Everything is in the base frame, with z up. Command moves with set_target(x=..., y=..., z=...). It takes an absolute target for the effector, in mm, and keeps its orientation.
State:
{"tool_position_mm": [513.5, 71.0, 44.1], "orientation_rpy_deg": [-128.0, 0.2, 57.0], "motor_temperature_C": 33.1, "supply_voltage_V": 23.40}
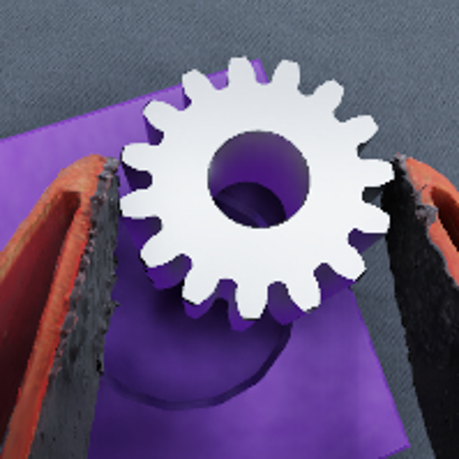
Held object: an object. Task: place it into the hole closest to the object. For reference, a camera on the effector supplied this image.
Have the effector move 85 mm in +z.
set_target(x=513.5, y=71.0, z=129.1)
